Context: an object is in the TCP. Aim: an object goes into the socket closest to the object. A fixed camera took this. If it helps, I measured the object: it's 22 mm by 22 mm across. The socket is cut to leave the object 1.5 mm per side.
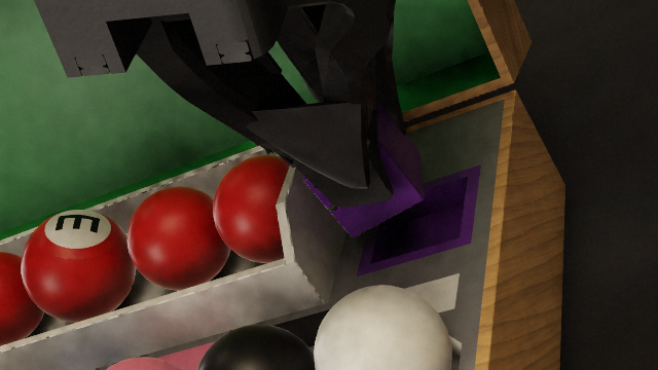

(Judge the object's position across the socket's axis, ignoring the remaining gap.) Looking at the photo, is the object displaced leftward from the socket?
Yes
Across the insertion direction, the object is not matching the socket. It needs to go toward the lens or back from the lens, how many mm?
Toward the lens, 5.7 mm.
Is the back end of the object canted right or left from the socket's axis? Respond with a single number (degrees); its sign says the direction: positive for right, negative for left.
-6
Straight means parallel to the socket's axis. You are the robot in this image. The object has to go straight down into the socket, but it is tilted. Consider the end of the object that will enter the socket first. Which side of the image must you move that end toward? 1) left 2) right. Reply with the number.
1
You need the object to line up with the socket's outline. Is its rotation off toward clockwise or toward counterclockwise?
It's off toward counterclockwise.
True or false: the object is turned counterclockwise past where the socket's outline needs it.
True
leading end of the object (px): x=387, y=195
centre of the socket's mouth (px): x=419, y=219
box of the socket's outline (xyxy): [369, 176, 468, 264]
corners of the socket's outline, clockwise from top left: x=385, y=202, x=468, y=176, x=458, y=239, x=369, y=264
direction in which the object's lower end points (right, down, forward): [0.57, 0.68, 0.46]
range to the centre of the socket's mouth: 28.8 cm
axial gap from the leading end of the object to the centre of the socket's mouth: 0.0081 m
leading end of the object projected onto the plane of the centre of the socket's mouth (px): x=401, y=217
